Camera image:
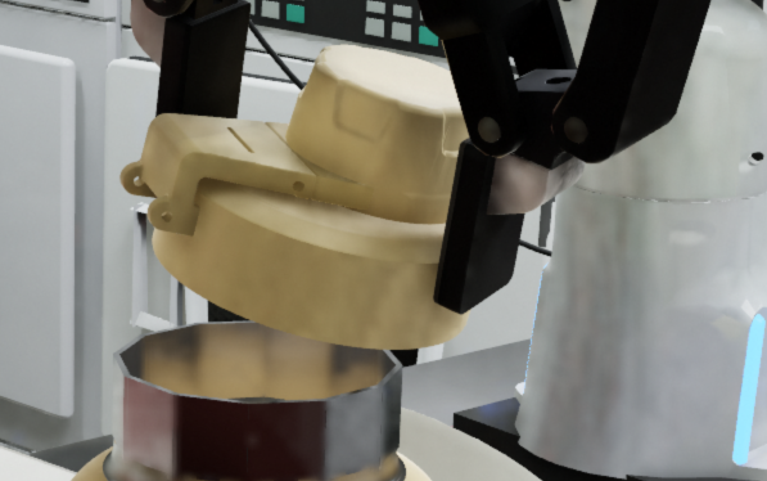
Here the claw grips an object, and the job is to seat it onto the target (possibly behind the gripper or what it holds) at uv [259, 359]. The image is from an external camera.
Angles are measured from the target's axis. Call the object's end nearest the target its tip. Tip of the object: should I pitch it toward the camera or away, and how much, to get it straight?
Toward, 6°
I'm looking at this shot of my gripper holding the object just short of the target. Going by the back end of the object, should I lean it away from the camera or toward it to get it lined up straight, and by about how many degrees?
Away from the camera, 6°
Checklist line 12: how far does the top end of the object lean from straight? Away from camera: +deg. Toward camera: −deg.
-6°
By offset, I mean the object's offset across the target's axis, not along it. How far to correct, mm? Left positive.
10.6 mm
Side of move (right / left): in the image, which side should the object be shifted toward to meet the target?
Left
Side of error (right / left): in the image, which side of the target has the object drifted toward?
Right
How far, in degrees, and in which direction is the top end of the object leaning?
13° to the right
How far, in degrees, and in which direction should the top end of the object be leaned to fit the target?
13° to the left
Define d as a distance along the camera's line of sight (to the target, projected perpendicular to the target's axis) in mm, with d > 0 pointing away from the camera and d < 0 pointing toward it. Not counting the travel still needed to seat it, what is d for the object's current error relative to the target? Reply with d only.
-6.2
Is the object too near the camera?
Yes
